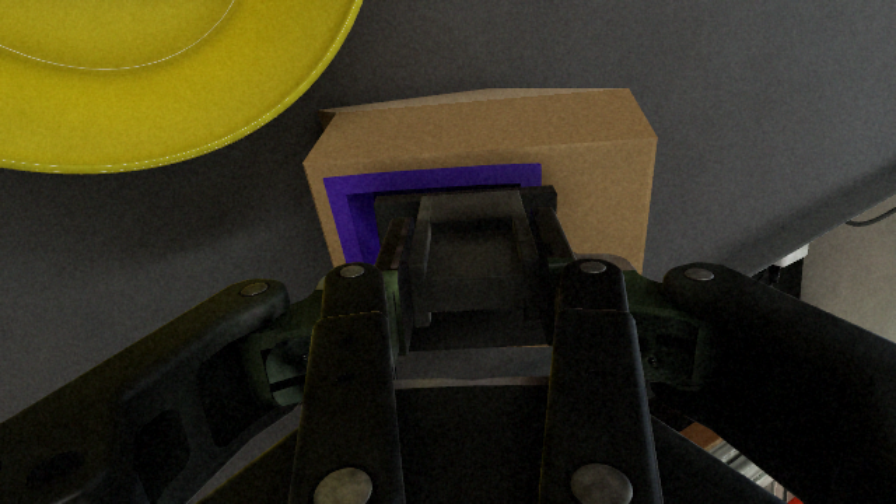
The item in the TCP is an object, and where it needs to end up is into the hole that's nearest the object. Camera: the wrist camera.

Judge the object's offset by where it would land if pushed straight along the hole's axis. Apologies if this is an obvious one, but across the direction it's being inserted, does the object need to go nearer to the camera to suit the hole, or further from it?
further
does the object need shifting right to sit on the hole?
no
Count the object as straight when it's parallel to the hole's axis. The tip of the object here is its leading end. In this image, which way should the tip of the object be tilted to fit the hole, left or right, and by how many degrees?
Right, 2 degrees
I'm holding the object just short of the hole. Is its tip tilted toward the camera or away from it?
Away from the camera.
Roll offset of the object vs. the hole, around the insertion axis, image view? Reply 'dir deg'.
cw 2
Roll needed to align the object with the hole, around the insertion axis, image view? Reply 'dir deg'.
ccw 2
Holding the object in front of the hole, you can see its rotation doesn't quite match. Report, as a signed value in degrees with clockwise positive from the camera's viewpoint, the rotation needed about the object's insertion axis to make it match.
-2 degrees
